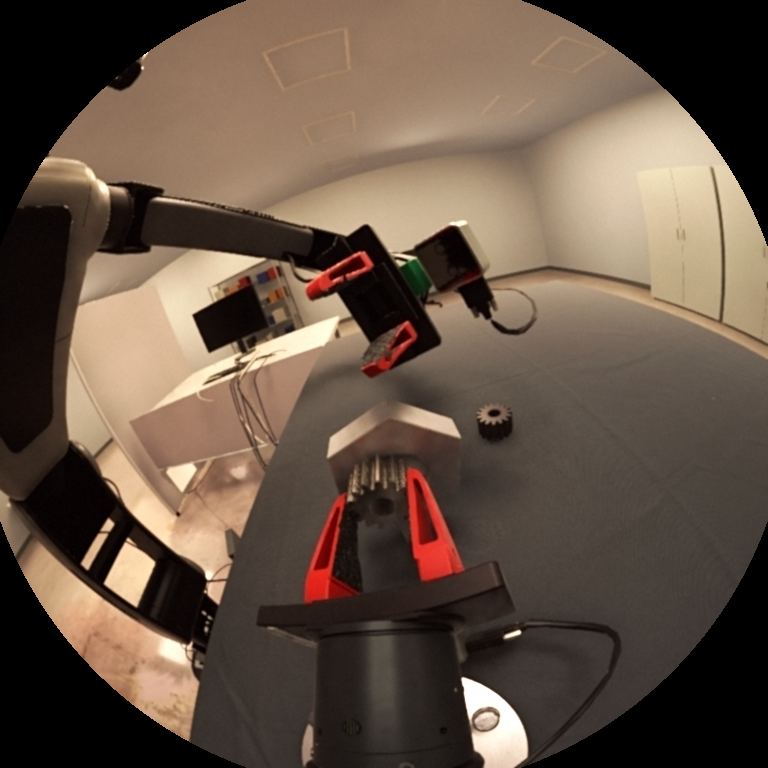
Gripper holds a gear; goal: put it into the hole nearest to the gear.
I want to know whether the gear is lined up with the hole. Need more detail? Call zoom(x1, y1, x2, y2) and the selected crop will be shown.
zoom(270, 380, 460, 570)
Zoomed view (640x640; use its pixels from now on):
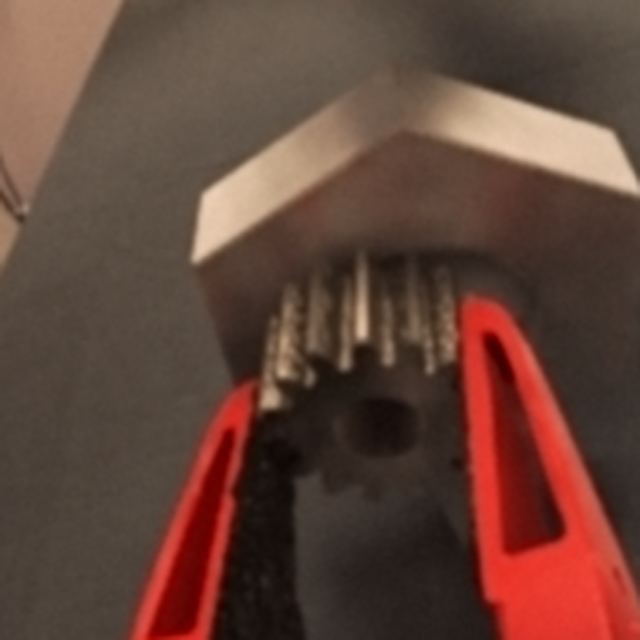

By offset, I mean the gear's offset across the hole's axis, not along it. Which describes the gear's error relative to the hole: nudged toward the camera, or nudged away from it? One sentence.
It's nudged toward the camera.

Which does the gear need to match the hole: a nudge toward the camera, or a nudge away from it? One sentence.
It needs a nudge away from the camera.

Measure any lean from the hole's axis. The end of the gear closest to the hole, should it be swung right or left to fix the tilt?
It should be swung left.

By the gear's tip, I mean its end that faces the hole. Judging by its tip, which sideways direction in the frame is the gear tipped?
Right

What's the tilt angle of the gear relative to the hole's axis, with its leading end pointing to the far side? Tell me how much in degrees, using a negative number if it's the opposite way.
+4

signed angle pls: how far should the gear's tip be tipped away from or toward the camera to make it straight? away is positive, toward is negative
-4°
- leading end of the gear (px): (378, 334)
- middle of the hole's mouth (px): (433, 329)
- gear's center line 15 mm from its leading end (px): (379, 387)
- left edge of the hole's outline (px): (322, 342)
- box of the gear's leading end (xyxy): [270, 247, 487, 409]
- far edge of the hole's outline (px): (440, 401)
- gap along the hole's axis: 4 mm
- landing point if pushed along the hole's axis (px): (376, 320)
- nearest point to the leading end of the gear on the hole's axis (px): (435, 343)
